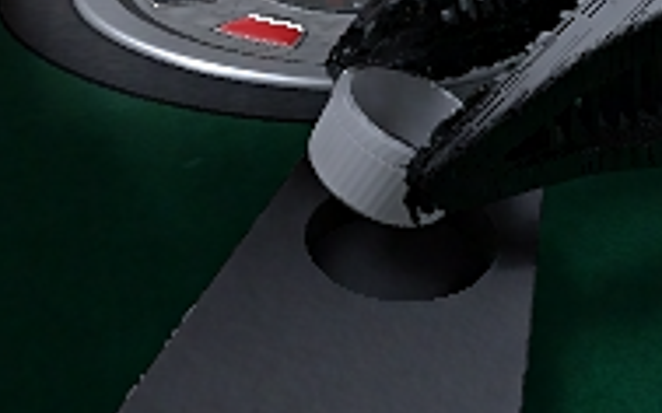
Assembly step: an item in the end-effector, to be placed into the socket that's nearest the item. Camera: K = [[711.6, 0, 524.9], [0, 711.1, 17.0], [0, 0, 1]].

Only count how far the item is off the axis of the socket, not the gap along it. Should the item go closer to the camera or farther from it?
Closer
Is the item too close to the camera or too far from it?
Too far
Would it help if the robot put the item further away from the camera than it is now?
No
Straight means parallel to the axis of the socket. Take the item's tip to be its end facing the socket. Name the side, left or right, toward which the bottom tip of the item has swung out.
left
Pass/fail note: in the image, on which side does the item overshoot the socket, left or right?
Left
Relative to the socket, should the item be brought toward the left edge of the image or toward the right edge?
It should be brought toward the right edge.
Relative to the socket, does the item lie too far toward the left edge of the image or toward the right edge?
It lies too far toward the left edge.
